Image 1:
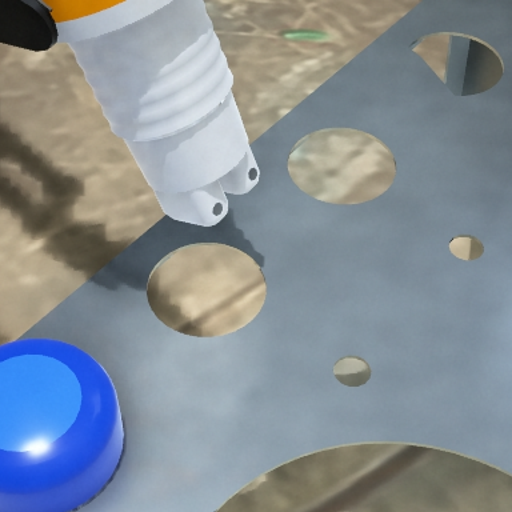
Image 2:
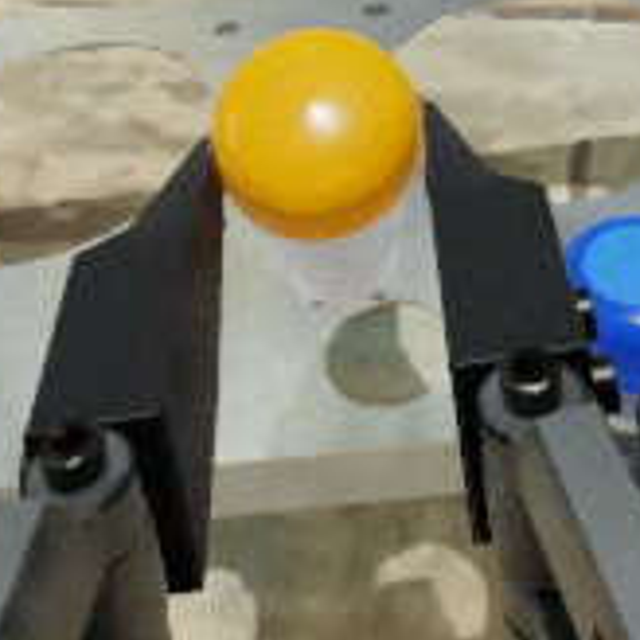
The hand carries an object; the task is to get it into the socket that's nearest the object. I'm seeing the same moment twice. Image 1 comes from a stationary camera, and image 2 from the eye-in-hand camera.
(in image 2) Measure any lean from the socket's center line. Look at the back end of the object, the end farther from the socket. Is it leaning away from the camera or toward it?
Toward it
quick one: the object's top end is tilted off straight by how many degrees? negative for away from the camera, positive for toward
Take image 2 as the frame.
+24°
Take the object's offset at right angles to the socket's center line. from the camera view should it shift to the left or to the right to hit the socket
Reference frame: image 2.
to the right
